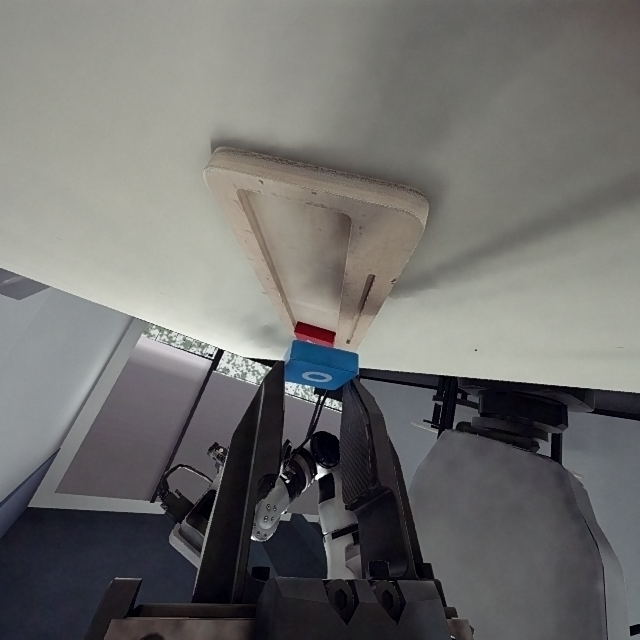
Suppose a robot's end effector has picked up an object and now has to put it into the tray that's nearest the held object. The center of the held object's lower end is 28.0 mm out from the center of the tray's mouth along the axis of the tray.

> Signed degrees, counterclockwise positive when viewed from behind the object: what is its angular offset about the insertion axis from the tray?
-18

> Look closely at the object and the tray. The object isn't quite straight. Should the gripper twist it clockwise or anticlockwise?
anticlockwise

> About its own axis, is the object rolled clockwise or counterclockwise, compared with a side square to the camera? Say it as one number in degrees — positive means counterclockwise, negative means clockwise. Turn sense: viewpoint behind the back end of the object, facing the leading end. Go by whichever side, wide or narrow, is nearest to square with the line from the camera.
-16

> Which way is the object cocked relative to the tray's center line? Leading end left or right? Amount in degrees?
10 degrees left

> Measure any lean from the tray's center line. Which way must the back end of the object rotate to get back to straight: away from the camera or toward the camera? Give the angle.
Away from the camera, 15°

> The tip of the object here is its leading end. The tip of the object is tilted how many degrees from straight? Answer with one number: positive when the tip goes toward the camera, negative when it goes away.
-15°

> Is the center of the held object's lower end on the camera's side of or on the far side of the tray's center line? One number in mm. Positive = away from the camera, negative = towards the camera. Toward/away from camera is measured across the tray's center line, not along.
3.3

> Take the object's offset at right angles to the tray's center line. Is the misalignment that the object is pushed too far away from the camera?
Yes

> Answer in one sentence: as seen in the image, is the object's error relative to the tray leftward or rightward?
Its error is rightward.

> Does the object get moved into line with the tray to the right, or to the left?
left

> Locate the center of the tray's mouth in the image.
(307, 298)

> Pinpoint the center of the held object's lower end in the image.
(317, 358)

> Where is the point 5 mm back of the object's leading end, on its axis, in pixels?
(316, 368)

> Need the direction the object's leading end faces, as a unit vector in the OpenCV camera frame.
[0.09, -0.85, 0.52]

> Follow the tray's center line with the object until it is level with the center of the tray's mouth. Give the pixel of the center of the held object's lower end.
(333, 309)

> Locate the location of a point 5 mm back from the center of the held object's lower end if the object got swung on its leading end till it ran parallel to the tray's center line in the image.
(314, 368)
